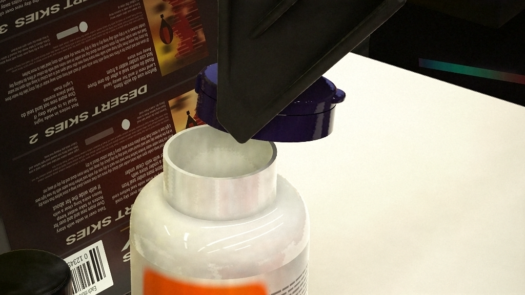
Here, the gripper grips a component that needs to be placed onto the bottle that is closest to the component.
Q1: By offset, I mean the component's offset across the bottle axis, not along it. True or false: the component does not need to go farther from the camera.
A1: False

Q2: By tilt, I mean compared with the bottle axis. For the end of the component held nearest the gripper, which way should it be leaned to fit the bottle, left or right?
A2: left

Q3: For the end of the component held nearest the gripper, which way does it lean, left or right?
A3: right

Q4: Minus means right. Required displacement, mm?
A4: 15.1 mm

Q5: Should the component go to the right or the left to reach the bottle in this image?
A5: The left

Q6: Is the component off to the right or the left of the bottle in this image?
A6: The right

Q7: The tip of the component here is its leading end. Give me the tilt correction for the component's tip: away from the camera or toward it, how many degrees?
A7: Away from the camera, 11°
